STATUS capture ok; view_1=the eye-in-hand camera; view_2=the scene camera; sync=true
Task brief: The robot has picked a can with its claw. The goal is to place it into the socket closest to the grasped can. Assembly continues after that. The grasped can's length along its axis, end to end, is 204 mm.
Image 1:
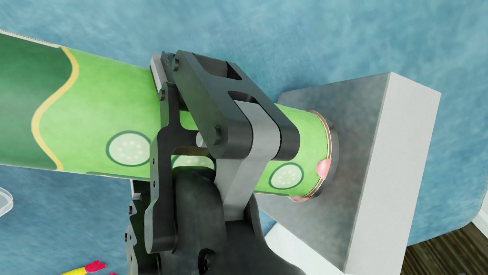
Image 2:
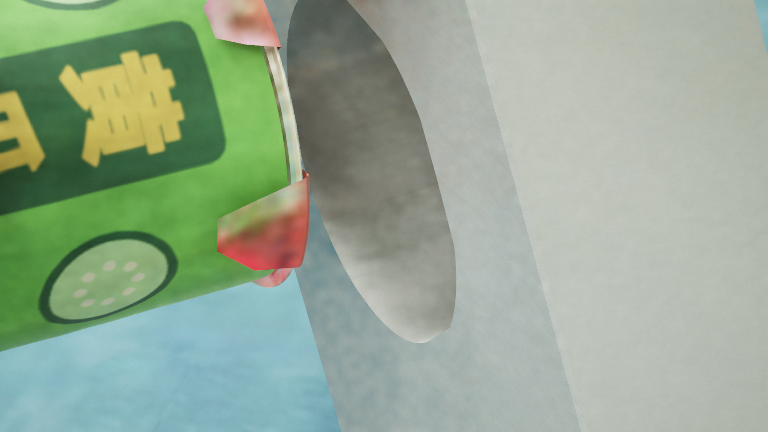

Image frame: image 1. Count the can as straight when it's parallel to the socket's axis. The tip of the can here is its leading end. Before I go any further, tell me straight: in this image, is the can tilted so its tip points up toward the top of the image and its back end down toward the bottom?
Yes
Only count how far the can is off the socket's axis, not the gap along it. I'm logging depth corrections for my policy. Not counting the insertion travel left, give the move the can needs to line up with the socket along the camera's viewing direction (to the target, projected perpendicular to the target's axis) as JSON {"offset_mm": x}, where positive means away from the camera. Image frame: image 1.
{"offset_mm": 18.7}
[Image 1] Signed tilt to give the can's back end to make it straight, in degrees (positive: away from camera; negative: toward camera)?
+3°
